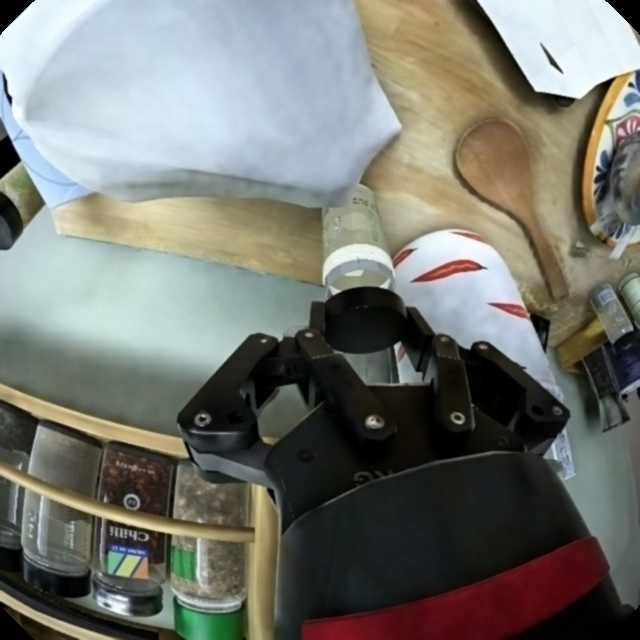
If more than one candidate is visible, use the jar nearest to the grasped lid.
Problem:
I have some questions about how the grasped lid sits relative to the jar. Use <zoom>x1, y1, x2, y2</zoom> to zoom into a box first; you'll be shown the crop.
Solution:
<zoom>300, 210, 450, 360</zoom>
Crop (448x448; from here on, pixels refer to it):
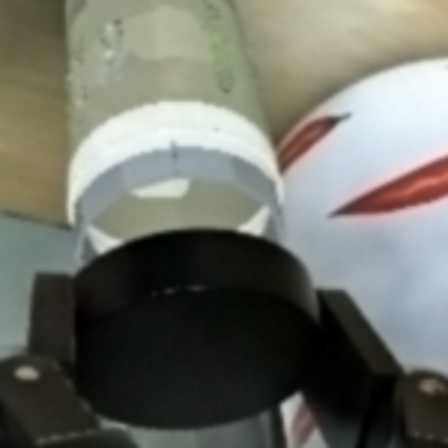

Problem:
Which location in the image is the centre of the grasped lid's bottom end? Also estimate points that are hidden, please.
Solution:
[186, 312]

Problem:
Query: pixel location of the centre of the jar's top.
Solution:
[181, 248]

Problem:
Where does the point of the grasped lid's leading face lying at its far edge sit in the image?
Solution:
[193, 379]

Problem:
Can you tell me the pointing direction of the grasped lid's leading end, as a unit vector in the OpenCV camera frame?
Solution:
[-0.01, -0.82, 0.57]

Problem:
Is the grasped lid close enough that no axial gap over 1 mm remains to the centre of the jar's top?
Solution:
no

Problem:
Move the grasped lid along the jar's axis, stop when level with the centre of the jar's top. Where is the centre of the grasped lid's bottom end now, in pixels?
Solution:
[179, 242]

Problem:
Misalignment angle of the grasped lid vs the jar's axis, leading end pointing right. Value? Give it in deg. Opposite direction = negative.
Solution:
-1
